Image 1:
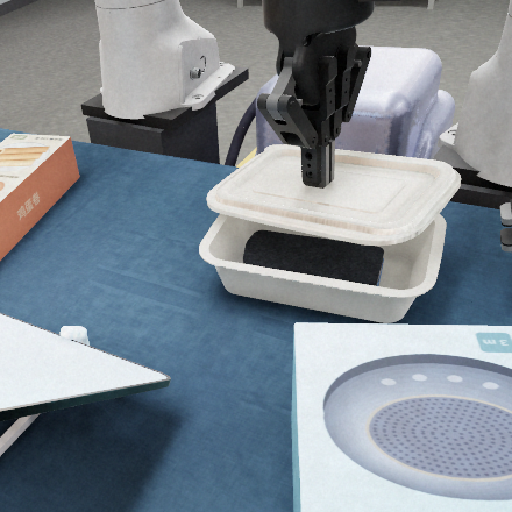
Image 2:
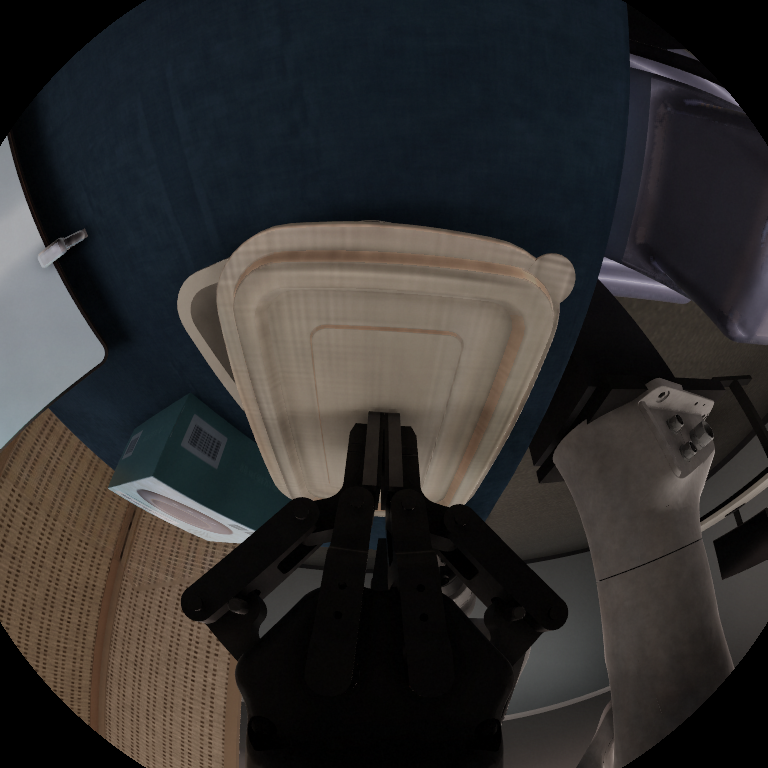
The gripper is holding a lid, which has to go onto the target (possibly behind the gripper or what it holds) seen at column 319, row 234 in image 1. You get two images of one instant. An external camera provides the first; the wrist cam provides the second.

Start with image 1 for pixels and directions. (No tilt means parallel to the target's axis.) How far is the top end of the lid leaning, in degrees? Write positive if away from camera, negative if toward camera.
+2°
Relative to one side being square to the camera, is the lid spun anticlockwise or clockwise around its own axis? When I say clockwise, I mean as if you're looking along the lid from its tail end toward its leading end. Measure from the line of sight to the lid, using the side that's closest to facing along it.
Clockwise
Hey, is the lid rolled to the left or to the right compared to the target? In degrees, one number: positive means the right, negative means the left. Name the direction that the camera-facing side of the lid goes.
-15
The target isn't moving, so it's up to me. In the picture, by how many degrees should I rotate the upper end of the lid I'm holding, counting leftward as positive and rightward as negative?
-5°
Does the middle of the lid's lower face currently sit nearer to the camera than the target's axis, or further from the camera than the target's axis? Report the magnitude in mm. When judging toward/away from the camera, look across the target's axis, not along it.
Further, 28.6 mm
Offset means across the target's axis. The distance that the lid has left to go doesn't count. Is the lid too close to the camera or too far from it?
Too far
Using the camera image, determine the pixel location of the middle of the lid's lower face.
x=325, y=190
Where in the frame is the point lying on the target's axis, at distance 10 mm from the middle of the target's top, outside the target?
x=320, y=224
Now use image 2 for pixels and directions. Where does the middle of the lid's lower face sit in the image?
x=378, y=426
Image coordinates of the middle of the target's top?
x=332, y=397
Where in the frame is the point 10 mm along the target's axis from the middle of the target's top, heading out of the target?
x=329, y=411
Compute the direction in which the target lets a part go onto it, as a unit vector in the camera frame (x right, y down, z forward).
[0.03, -0.73, 0.68]
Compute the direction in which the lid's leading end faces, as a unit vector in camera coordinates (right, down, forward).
[0.03, -0.66, 0.75]
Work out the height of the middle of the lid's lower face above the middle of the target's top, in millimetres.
25.1 mm
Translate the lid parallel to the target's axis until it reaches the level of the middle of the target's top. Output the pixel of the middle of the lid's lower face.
x=380, y=387
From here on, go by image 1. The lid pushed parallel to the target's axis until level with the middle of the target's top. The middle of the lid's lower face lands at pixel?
x=323, y=216
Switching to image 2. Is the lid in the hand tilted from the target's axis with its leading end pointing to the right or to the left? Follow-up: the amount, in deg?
Right, 1°
